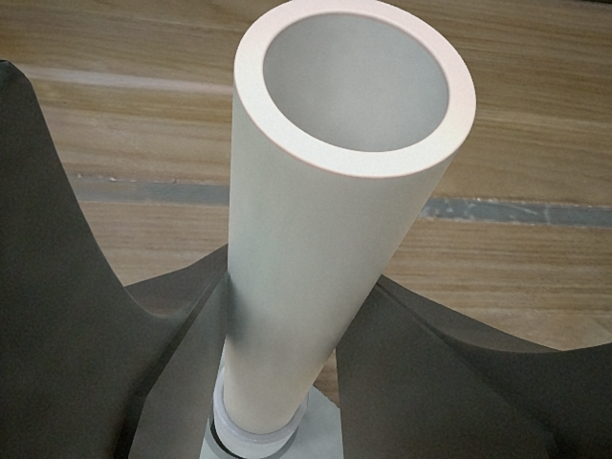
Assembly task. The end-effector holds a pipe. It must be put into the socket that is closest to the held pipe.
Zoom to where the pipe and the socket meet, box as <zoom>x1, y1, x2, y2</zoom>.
<zoom>140, 219, 380, 459</zoom>
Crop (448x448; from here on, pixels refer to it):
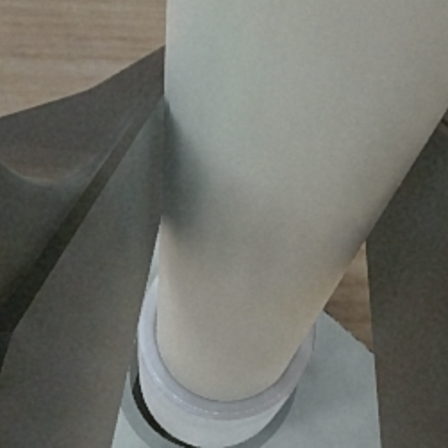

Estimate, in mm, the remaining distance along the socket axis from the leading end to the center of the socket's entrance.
Unclear from nearly end-on: probably 0 to 20 mm. A side view would settle it.

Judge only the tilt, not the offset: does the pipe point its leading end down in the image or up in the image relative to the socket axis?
up

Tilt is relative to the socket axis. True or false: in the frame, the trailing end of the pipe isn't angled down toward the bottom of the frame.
False
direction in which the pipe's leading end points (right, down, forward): [-0.14, 0.49, 0.86]
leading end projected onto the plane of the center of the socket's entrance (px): (214, 370)
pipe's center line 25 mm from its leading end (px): (221, 345)
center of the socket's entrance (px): (208, 366)
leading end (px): (214, 368)
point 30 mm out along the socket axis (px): (216, 332)

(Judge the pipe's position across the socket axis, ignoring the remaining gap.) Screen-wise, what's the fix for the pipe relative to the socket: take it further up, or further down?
Take it further up on the screen.

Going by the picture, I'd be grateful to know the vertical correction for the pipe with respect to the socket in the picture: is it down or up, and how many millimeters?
Up, 0.8 mm
